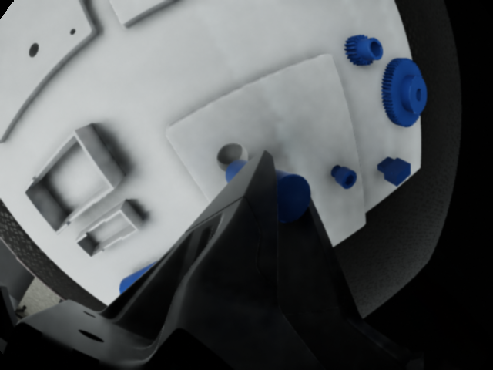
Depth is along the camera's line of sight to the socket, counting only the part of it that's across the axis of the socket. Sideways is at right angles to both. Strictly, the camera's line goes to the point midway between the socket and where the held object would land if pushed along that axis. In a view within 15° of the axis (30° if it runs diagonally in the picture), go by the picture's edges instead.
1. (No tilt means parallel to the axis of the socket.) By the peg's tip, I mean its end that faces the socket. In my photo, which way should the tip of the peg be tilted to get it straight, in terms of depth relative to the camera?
Toward the camera

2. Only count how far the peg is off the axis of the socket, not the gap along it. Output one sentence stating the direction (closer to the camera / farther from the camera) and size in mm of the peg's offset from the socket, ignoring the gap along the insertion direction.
The peg is 7.5 mm farther from the camera.

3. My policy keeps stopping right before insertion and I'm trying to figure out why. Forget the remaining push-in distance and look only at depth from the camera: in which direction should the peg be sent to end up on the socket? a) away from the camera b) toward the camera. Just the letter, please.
b

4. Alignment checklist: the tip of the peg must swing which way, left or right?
right
